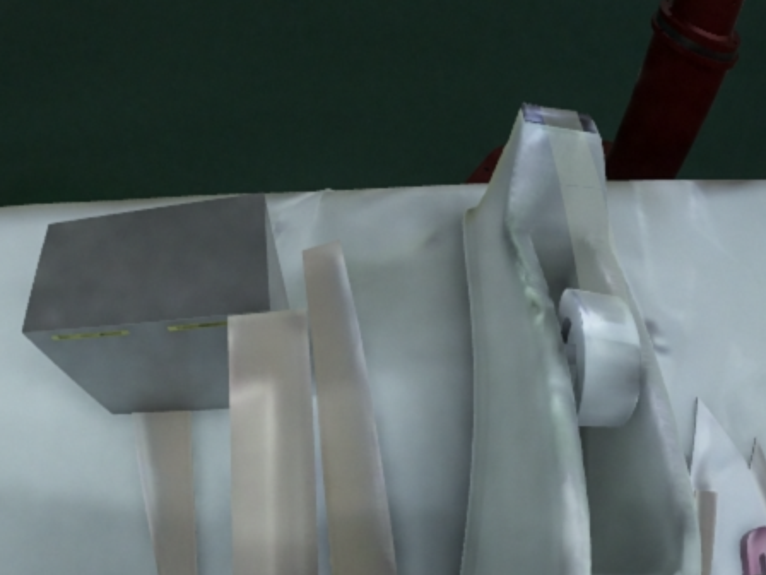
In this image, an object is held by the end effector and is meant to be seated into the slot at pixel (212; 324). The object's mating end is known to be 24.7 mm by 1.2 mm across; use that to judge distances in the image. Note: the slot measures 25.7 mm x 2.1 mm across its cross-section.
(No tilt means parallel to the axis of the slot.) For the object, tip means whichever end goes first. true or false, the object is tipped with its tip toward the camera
true

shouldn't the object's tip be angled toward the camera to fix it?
no

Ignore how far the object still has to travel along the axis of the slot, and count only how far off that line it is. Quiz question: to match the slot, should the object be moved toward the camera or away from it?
Away from it

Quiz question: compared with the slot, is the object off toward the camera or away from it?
Toward it

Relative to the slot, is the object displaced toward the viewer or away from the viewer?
Toward the viewer

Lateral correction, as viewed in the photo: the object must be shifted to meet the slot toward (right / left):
Left

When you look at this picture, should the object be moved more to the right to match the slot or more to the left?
left

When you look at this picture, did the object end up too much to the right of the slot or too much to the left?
right

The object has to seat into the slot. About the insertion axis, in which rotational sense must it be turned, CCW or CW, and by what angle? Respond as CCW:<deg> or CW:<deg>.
CCW:5.4
